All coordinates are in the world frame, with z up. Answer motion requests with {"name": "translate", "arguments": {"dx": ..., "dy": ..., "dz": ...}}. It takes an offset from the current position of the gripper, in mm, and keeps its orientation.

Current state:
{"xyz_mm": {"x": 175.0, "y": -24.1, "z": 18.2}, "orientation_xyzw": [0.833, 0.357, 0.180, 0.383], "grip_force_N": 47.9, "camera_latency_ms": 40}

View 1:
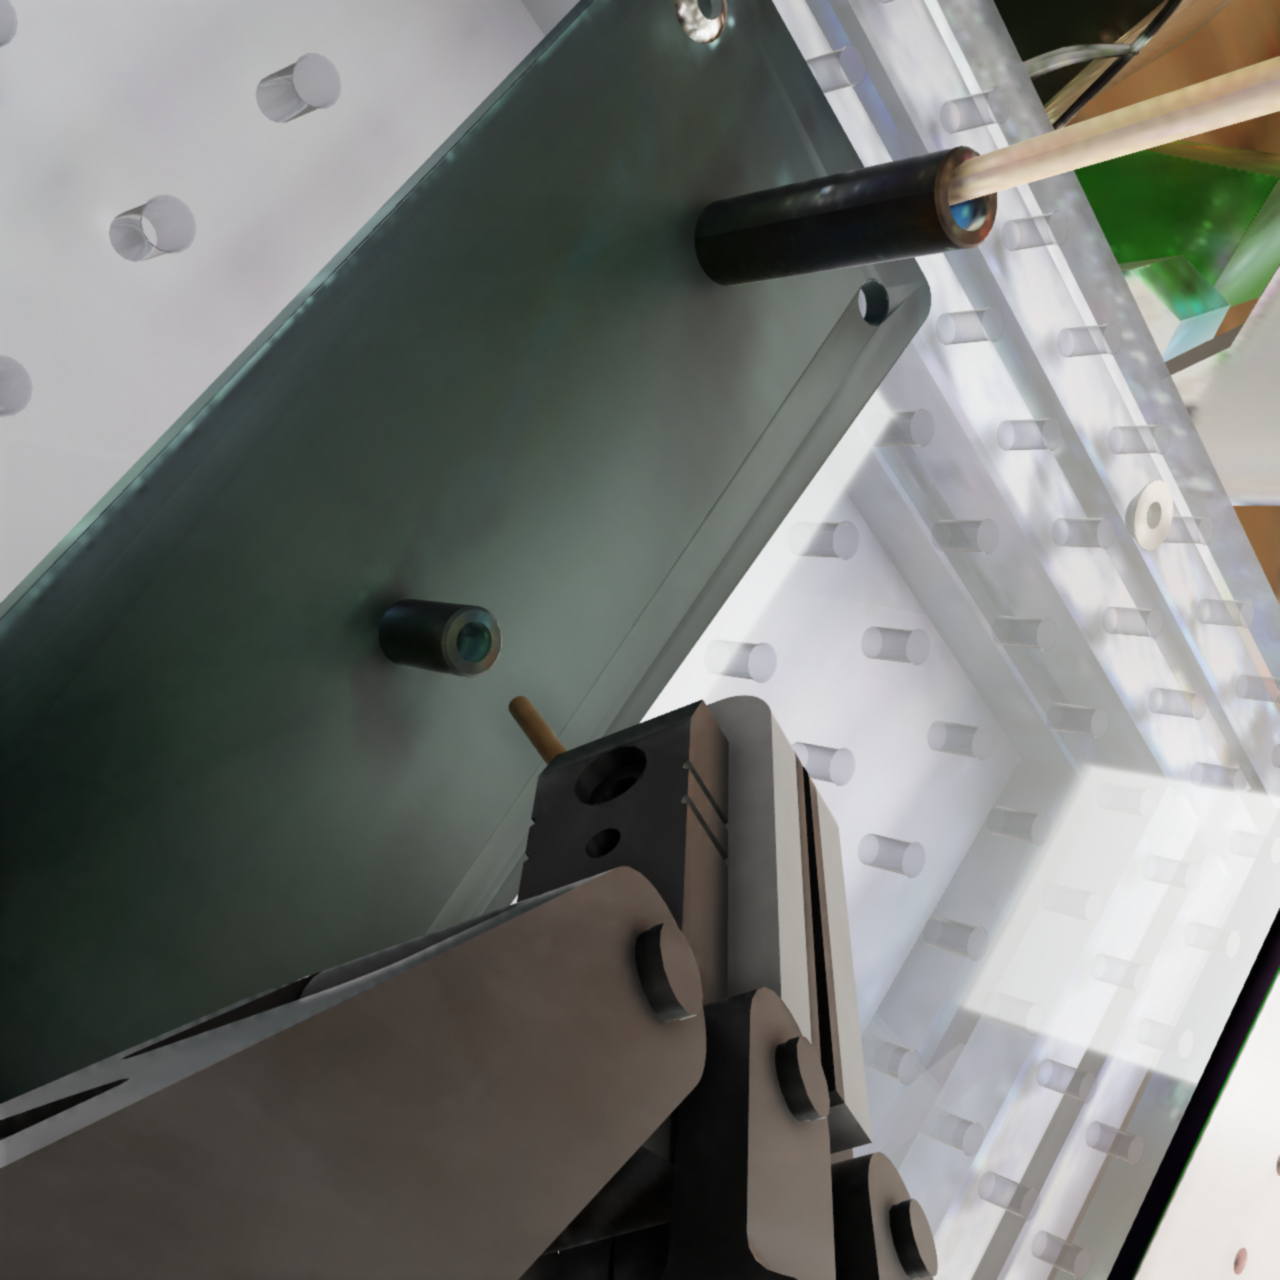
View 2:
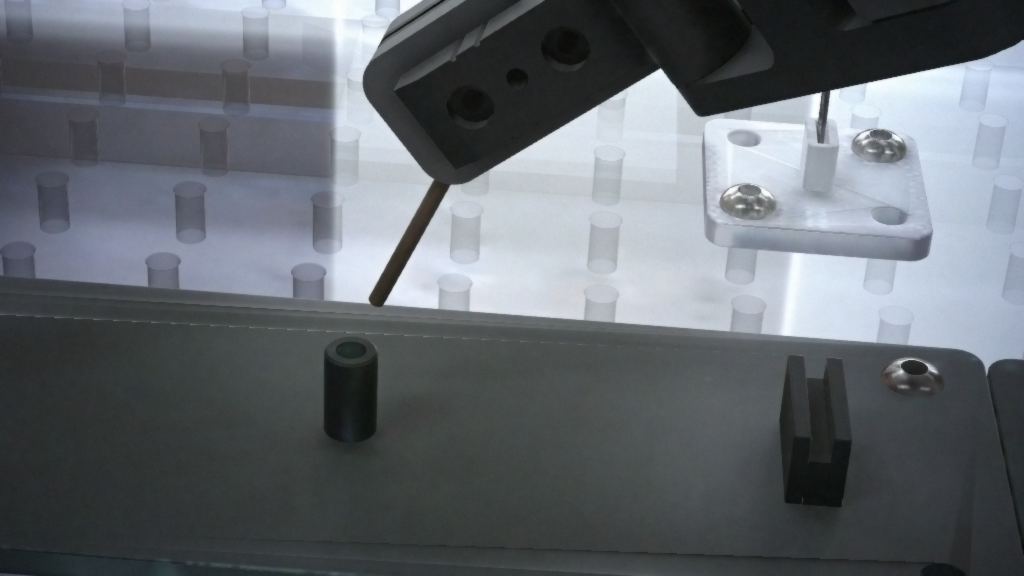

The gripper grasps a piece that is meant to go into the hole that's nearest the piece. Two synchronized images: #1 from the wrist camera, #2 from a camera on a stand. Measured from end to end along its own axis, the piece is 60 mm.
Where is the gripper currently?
{"x": 175.0, "y": -24.1, "z": 18.2}
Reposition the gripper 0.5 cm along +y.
{"name": "translate", "arguments": {"dx": 0.0, "dy": 5.0, "dz": 0.0}}
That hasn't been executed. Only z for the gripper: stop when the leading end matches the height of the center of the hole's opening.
{"name": "translate", "arguments": {"dx": 0.0, "dy": 0.0, "dz": -4.2}}
